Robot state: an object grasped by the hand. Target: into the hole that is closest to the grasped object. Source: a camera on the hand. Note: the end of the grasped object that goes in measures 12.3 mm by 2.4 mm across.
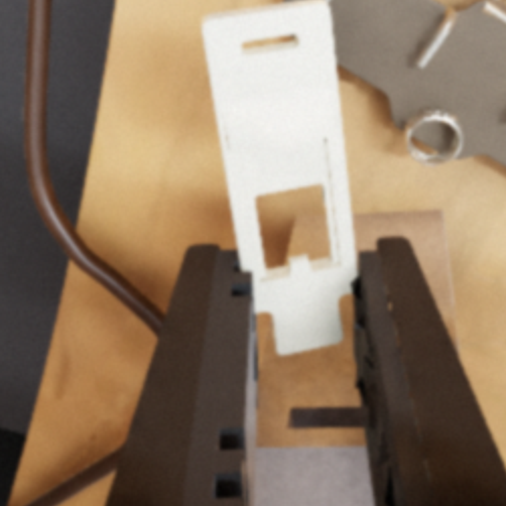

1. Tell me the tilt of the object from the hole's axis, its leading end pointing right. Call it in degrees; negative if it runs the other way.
0
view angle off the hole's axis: 45 degrees
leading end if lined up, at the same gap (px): [332, 338]
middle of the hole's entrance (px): [342, 417]
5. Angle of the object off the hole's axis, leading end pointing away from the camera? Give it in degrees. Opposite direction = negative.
1
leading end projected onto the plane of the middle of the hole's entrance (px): [320, 422]
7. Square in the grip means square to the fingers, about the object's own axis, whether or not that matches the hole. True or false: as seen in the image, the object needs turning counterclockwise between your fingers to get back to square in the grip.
False
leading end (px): [309, 343]
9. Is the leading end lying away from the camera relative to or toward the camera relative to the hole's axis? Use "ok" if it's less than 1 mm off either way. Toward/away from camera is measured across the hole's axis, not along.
ok
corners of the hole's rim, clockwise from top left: [290, 407], [398, 406], [398, 427], [286, 428]
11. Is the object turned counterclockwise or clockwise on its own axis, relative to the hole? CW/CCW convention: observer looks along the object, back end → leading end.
counterclockwise
